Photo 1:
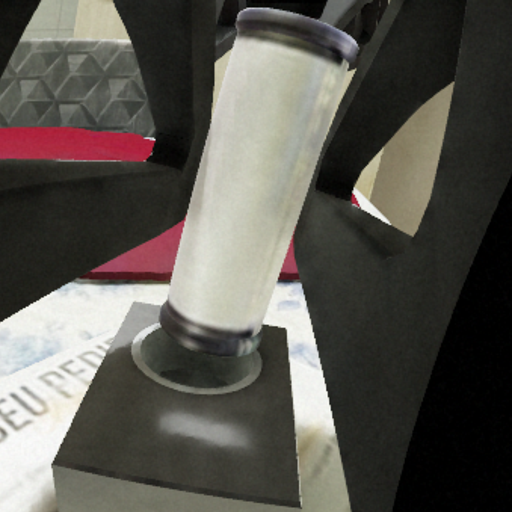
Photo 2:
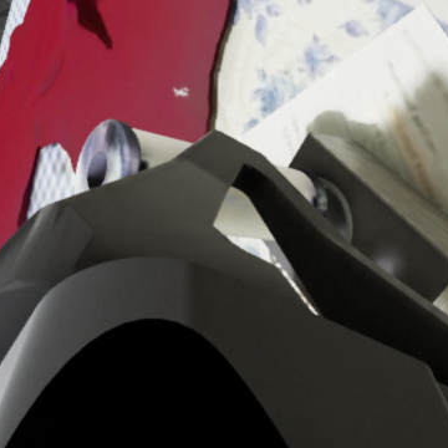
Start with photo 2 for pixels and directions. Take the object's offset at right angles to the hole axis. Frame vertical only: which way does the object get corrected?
Toward the bottom

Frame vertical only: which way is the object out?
Toward the top

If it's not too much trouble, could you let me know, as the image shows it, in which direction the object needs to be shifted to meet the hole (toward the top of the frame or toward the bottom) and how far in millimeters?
Toward the bottom of the frame, 5 mm

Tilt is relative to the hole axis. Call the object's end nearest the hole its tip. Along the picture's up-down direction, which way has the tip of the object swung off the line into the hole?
Downward

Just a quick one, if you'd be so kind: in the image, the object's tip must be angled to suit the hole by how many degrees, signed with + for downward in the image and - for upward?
-6°

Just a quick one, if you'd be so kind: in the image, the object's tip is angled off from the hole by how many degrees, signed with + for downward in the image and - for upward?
+6°

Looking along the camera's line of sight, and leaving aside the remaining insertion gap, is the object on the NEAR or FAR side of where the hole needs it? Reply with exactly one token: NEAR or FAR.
FAR

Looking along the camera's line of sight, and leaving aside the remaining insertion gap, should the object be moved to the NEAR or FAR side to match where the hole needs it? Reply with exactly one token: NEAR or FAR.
NEAR
